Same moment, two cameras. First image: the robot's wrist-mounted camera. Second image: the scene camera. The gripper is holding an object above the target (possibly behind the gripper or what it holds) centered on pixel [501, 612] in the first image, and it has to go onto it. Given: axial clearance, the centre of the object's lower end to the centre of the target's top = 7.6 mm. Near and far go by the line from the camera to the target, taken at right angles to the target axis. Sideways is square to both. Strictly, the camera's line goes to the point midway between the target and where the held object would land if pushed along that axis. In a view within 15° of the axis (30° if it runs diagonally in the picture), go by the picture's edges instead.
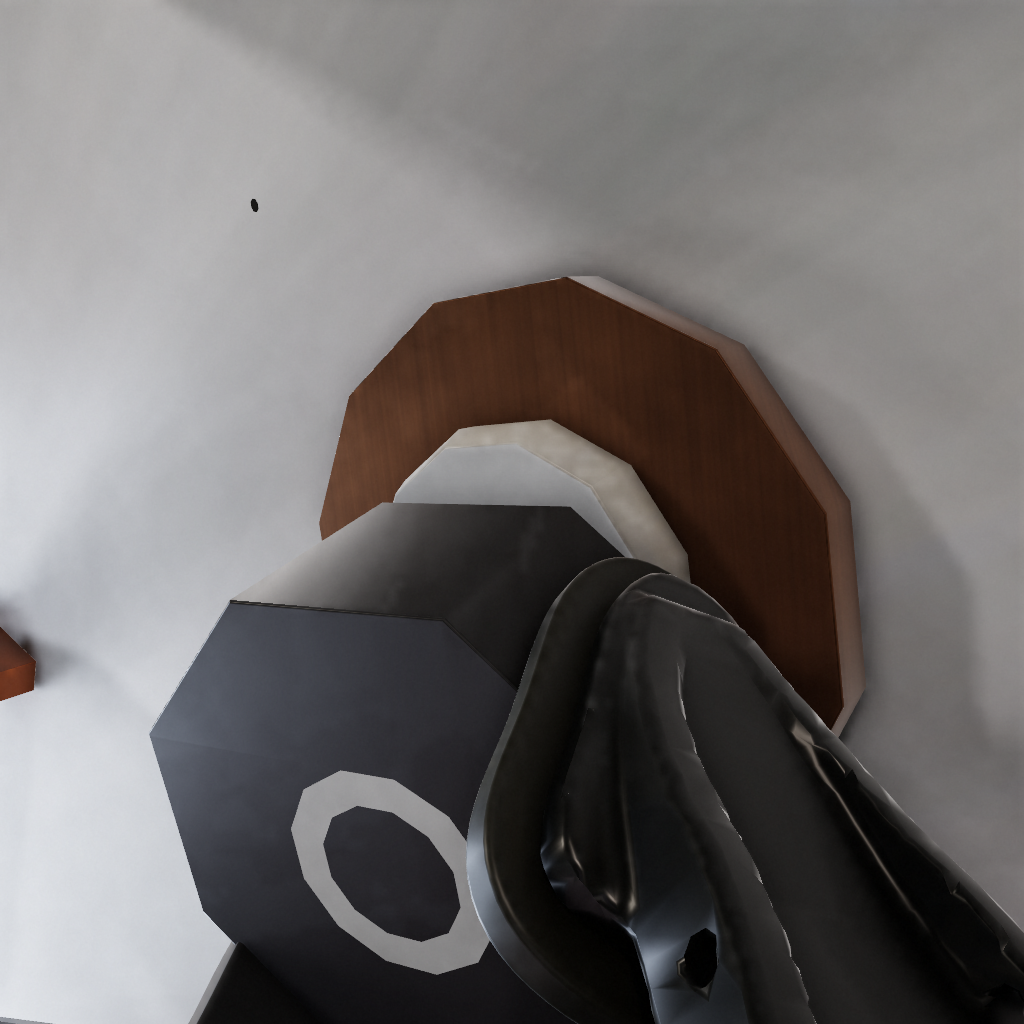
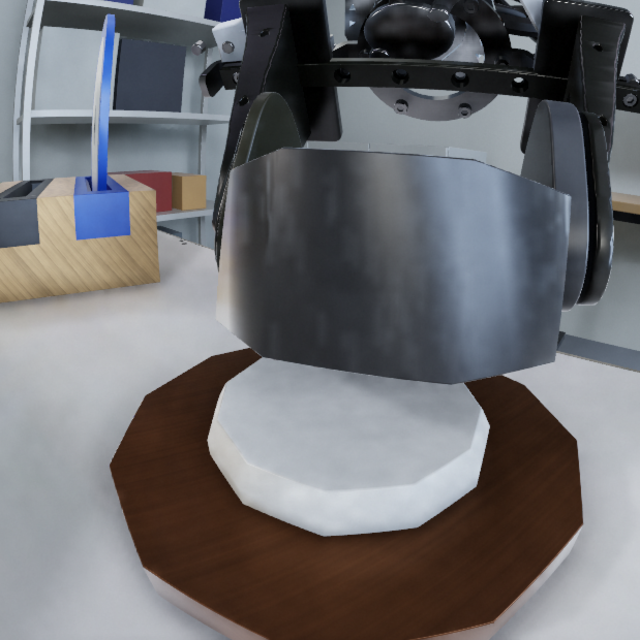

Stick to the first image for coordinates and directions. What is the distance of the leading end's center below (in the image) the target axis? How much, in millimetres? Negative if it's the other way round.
+14

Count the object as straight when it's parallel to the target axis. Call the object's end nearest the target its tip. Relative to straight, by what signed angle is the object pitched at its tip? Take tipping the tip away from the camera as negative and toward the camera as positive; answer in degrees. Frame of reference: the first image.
-4°

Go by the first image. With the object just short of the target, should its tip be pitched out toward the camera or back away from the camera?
Out toward the camera

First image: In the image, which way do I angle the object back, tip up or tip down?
Tip down
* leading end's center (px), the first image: x=511, y=729
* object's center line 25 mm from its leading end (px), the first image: x=405, y=856
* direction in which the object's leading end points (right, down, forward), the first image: [0.45, -0.36, 0.82]
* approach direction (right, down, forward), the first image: [0.60, -0.18, 0.78]
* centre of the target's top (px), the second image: x=349, y=399
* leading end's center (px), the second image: x=385, y=333
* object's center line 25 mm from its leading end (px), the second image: x=398, y=205
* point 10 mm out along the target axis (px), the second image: x=350, y=349
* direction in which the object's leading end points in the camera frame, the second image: [-0.10, 0.99, -0.03]
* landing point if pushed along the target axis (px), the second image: x=383, y=367
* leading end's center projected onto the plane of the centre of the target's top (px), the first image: x=547, y=708

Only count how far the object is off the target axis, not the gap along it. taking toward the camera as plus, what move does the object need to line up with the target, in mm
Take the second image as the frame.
+12 mm

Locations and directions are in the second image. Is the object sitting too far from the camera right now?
Yes
